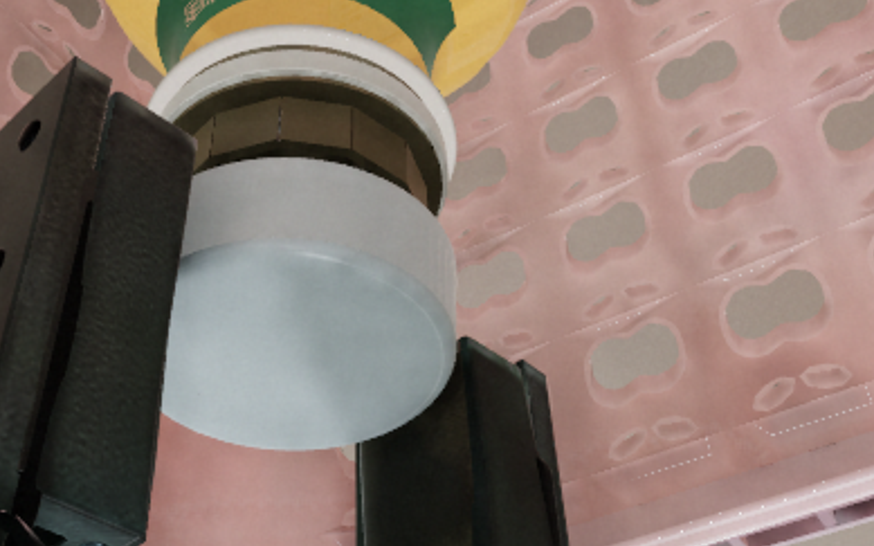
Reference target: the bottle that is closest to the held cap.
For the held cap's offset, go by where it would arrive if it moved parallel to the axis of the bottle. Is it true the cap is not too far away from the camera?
Yes
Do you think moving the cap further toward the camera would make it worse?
Yes
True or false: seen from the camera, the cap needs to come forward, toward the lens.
False
